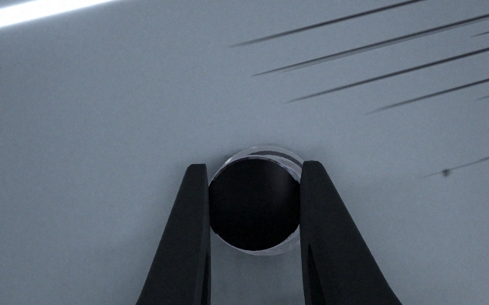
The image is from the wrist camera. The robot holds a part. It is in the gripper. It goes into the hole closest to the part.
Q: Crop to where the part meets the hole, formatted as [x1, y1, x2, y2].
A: [110, 25, 390, 305]
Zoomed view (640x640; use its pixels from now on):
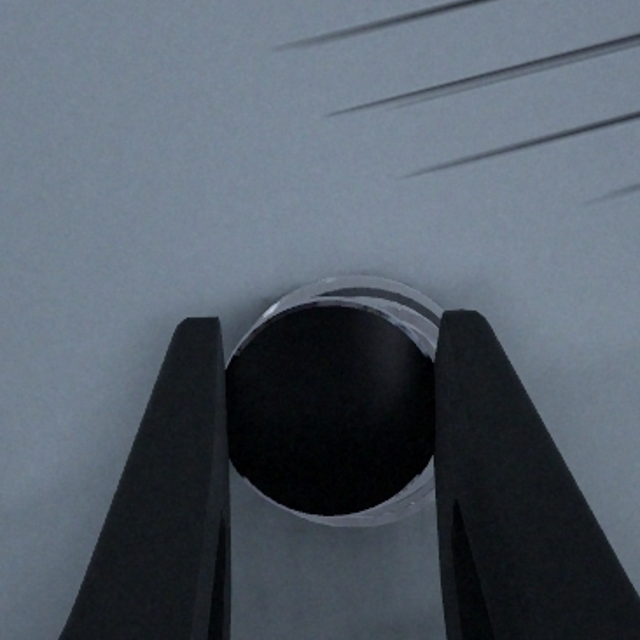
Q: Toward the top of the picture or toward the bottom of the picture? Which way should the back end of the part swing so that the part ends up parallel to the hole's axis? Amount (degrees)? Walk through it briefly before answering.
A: Leading end at [329, 402]
10 mm back along its center line: [334, 434]
If it were straight, that would be at [348, 433]
The difference has a component of 1.0 px toward the bottom of the picture
At about 11.67 px/mm, that's 1.0 / 11.67 = 0.1 mm
Its back end leans asin(0.1 / 10) = 1° that way, so its leading end points toward the top of the picture
Answer: up, 1 degree
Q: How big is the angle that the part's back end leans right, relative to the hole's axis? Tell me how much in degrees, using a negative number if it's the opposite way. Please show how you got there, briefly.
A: Leading end at [329, 402]
10 mm back along its center line: [334, 434]
If it were straight, that would be at [348, 433]
The difference has a component of 13.2 px left
At about 11.96 px/mm, that's 13.2 / 11.96 = 1.1 mm
Its back end leans asin(1.1 / 10) = 6° that way, so its leading end points right
Answer: -6
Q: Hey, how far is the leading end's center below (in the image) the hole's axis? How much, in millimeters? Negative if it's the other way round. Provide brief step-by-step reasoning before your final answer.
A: Leading end at [329, 402], hole at [365, 417]
Gap along the axis ≈ 23.9 mm
Pushed straight in, it lands at [296, 347]
Its miss has a component of 72.3 px toward the top of the picture
Scale that way ≈ 8.85 px/mm
Offset = 72.3 / 8.85 = 8.2 mm
Answer: -8.2
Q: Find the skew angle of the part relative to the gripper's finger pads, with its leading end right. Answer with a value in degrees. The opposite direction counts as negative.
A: 0
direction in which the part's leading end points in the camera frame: [-0.02, -0.18, 0.98]
